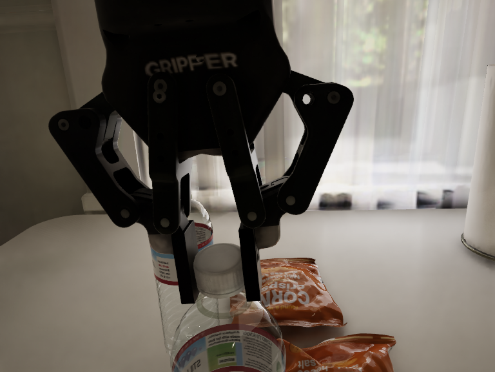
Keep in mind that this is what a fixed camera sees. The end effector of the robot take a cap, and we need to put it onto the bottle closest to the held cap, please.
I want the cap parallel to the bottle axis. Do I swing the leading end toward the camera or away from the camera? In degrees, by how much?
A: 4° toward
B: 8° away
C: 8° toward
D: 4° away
C

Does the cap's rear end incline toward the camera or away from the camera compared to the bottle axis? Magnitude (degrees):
Toward, 8°

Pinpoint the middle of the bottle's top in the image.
(224, 298)

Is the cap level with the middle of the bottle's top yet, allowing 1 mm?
No

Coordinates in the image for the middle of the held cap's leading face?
(223, 279)

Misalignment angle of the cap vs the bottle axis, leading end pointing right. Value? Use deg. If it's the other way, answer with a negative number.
4

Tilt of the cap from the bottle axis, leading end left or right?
Right

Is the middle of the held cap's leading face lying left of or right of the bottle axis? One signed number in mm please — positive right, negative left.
0.4

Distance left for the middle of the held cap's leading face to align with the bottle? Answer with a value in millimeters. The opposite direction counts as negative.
0.4

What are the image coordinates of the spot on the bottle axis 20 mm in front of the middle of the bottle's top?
(221, 265)

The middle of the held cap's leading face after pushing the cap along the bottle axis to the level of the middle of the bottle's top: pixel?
(224, 298)

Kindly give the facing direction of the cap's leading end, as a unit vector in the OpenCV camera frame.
[0.11, 0.90, 0.43]

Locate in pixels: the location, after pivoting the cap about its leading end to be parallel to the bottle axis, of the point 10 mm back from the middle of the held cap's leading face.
(222, 262)

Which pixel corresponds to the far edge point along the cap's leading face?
(221, 263)

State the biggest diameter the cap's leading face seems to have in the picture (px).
54 px

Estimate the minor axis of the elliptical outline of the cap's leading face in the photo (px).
35 px
